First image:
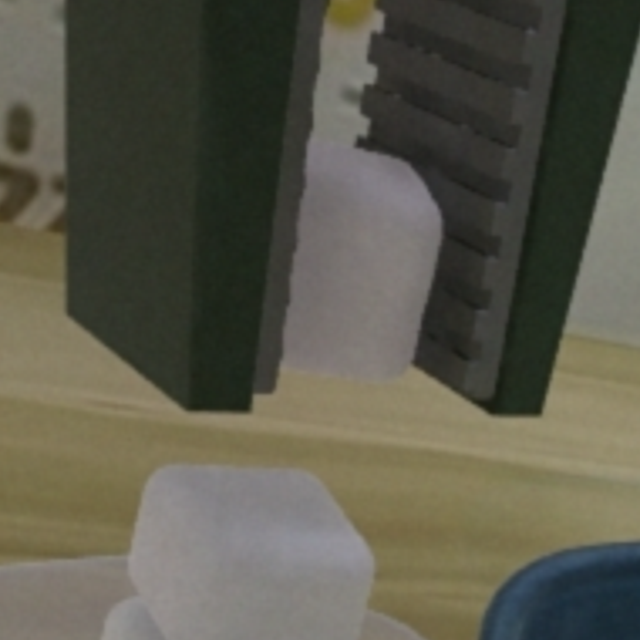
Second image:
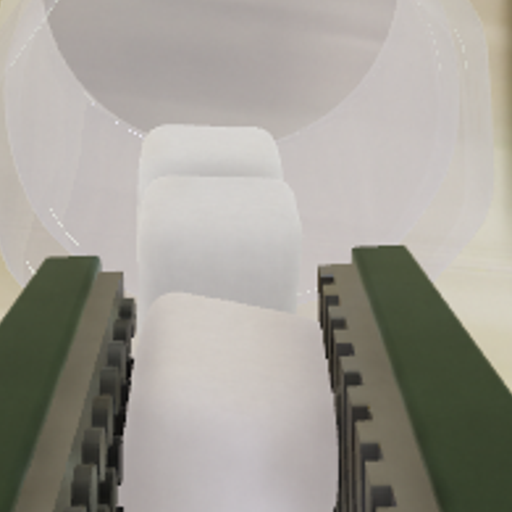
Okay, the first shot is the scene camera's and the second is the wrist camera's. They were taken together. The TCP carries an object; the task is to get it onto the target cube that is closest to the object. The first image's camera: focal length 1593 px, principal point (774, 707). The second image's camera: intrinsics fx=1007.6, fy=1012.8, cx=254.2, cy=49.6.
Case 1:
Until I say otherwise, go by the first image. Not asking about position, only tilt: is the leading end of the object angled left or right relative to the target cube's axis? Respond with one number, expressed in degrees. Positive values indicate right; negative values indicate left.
2
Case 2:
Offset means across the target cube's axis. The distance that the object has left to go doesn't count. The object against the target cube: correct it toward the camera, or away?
toward the camera
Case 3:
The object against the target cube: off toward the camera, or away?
away
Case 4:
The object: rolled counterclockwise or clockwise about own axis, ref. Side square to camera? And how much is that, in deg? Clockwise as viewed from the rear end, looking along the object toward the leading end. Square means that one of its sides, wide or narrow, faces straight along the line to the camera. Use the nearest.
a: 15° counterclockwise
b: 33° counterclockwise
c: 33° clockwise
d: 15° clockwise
a
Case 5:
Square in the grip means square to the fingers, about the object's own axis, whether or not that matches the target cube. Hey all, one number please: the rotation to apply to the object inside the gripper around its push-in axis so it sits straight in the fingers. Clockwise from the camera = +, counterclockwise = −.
-15°
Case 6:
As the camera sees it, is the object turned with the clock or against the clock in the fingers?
with
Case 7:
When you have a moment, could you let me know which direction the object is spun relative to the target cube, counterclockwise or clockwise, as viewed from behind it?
Clockwise
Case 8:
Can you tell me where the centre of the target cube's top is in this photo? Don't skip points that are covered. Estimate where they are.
(267, 502)
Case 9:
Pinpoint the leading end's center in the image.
(298, 351)
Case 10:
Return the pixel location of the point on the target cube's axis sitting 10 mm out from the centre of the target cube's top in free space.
(293, 397)
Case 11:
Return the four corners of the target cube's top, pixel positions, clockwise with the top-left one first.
(151, 452), (316, 462), (382, 551), (210, 547)
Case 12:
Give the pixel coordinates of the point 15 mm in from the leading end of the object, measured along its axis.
(335, 174)
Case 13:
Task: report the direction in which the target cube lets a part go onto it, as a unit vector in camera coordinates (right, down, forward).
[-0.37, 0.80, 0.47]
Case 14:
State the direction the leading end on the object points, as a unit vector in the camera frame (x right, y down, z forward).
[-0.33, 0.81, 0.48]
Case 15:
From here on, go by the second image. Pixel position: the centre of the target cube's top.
(219, 298)
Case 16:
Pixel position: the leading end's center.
(230, 358)
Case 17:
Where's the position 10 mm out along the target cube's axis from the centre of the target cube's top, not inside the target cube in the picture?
(222, 358)
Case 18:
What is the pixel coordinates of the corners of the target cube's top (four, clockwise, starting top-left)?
(146, 225), (301, 230), (289, 366), (140, 363)
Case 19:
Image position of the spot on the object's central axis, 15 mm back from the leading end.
(231, 479)
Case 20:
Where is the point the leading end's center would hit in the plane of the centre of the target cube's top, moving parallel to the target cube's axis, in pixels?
(226, 278)
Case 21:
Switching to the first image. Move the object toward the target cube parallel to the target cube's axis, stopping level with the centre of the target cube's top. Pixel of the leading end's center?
(264, 489)
